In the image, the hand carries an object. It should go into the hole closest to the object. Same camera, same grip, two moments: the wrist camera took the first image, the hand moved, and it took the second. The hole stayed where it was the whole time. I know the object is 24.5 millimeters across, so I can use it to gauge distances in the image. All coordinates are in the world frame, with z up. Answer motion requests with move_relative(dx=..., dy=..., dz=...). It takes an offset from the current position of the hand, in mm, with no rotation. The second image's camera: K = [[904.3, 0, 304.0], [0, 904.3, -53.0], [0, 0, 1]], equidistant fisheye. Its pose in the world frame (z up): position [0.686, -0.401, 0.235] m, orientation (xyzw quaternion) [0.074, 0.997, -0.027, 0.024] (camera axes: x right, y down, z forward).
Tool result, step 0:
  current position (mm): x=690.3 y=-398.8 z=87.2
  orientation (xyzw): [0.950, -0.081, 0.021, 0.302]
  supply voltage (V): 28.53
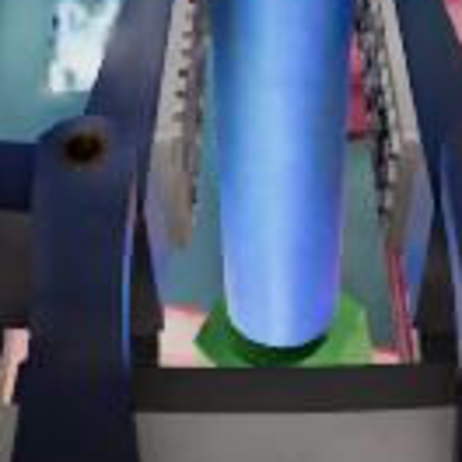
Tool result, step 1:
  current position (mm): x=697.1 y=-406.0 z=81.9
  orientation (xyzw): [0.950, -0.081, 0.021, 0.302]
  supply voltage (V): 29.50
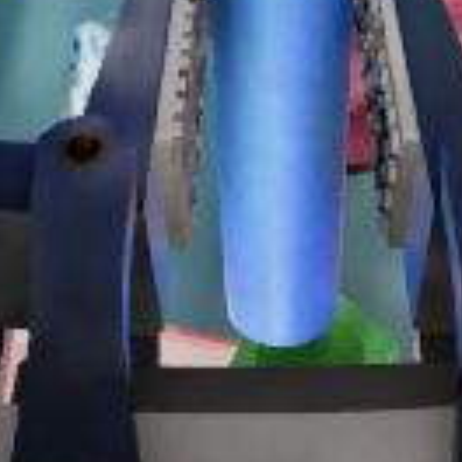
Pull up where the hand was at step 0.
x=690.3 y=-398.8 z=87.2
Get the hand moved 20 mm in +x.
move_relative(dx=20.0, dy=0.0, dz=0.0)
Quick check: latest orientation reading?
[0.950, -0.081, 0.021, 0.302]
